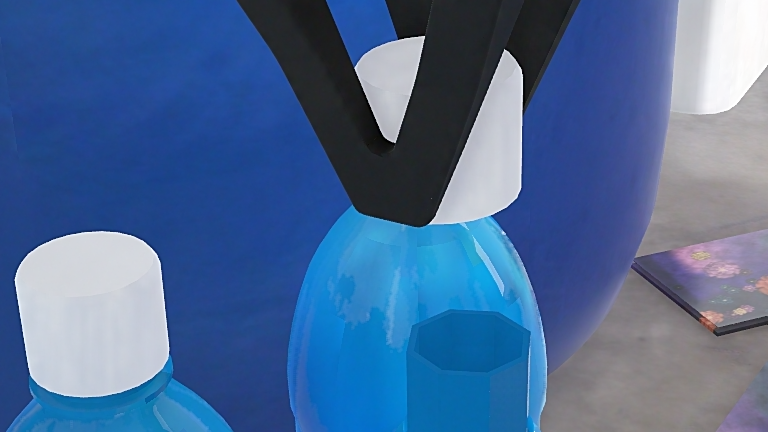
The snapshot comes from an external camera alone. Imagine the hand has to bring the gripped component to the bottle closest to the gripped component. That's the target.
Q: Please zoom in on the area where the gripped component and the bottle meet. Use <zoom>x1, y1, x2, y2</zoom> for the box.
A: <zoom>300, 52, 680, 432</zoom>
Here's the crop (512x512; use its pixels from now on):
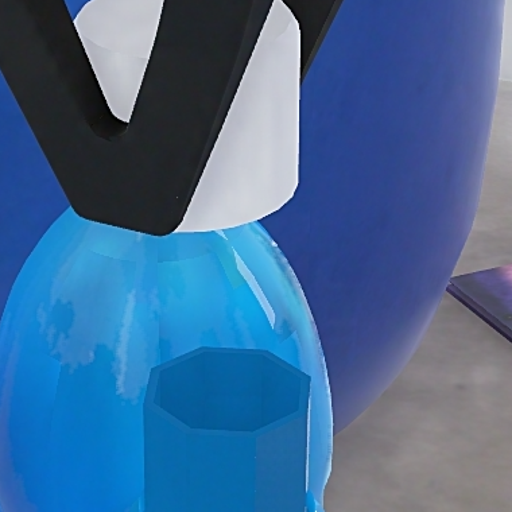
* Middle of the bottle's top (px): [227, 390]
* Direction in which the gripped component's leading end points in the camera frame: [0.03, 0.88, 0.47]
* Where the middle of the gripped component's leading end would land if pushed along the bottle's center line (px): [186, 388]
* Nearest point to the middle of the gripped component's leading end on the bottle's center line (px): [229, 180]
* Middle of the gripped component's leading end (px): [186, 178]
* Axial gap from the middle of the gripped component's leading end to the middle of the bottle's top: 34 mm
